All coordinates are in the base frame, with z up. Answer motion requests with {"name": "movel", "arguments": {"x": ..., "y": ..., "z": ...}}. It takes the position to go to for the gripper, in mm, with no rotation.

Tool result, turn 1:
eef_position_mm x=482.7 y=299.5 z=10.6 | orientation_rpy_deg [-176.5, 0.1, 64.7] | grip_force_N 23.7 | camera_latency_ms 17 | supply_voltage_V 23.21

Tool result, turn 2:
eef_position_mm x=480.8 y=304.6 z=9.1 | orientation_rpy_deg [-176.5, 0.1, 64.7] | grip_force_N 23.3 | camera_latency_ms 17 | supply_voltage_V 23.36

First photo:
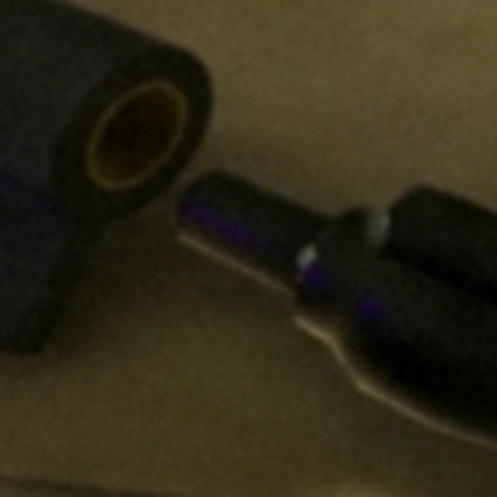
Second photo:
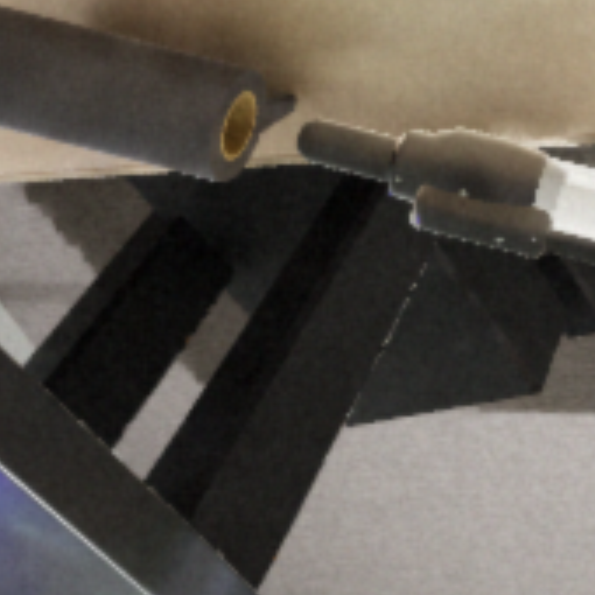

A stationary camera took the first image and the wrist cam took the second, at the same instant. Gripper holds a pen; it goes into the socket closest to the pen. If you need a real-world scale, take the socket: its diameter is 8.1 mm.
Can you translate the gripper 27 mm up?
{"name": "movel", "arguments": {"x": 480.8, "y": 304.6, "z": 36.1}}
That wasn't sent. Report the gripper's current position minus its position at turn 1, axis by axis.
x=-1.9 y=5.1 z=-1.5
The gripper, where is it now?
x=480.8 y=304.6 z=9.1
